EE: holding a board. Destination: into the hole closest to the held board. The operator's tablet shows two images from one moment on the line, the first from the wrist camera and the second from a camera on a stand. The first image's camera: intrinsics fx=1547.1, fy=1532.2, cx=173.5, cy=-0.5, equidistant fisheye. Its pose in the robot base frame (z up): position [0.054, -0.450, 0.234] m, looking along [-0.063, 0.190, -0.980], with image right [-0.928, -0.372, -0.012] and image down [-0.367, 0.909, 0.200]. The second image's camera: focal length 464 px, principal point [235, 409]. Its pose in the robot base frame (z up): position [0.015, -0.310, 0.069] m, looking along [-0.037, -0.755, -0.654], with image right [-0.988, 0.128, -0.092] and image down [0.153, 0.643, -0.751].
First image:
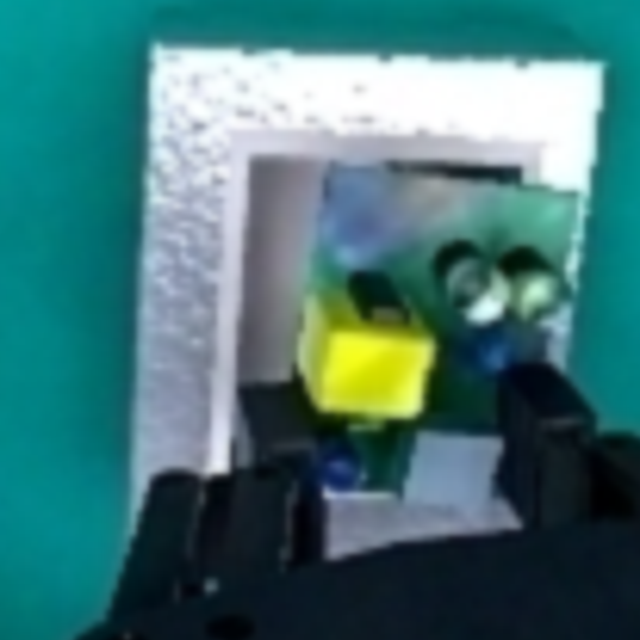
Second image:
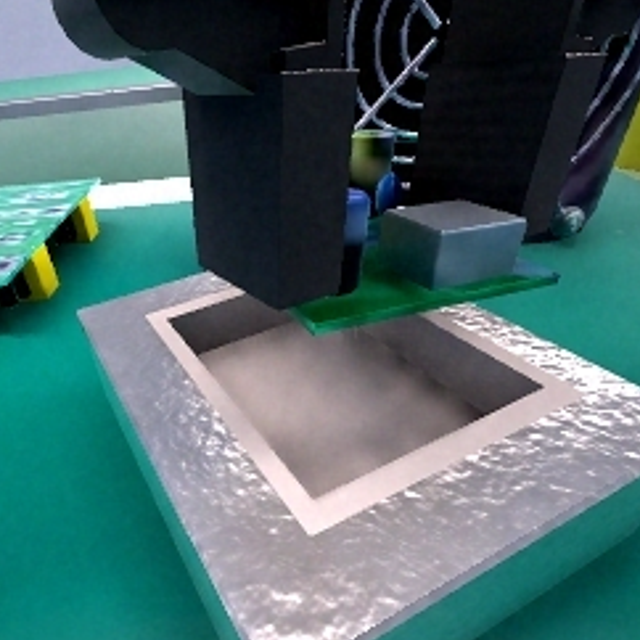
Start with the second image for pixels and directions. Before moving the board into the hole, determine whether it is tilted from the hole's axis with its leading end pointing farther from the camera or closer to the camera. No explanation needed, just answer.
Closer
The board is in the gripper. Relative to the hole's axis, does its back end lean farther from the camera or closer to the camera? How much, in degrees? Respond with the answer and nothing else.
Farther, 5°
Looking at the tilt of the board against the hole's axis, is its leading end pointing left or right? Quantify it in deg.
Left, 3°
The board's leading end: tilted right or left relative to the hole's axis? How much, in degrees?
Left, 3°
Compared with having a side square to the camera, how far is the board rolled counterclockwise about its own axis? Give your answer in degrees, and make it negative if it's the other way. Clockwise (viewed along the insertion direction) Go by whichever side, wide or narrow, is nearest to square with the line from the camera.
33
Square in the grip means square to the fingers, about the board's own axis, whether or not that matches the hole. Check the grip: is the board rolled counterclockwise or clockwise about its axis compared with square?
Clockwise
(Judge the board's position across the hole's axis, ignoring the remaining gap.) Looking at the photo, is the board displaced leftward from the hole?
No
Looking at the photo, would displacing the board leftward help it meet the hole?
Yes
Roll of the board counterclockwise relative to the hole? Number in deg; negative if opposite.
-6
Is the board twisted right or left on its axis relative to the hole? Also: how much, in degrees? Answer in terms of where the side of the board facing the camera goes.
Left, 6°
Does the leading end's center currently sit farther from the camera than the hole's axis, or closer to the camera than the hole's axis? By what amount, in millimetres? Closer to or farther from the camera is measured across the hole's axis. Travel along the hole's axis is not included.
Farther, 6 mm
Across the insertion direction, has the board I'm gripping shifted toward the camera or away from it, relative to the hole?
It has shifted away from the camera.
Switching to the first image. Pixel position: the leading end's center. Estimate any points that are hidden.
[424, 340]
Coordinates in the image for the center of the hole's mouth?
[372, 324]
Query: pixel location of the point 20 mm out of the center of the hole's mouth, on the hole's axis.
[388, 382]
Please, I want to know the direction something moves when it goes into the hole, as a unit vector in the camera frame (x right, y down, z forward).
[0.01, -0.20, 0.98]
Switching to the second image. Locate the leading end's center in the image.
[342, 250]
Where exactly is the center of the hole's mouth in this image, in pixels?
[325, 347]
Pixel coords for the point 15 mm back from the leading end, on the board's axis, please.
[353, 143]
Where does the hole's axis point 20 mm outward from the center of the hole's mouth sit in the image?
[330, 230]
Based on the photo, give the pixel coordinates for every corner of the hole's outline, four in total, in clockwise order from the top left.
[166, 319], [332, 265], [545, 387], [313, 500]
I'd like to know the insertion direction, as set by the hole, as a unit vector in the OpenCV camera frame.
[0.09, 0.75, 0.65]
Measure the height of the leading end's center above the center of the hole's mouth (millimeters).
14 mm
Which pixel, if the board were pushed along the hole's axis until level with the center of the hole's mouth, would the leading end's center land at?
[337, 328]
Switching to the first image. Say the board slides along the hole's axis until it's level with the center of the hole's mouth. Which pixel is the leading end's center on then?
[410, 300]
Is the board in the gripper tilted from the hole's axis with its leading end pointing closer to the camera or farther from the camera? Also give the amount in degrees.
0°
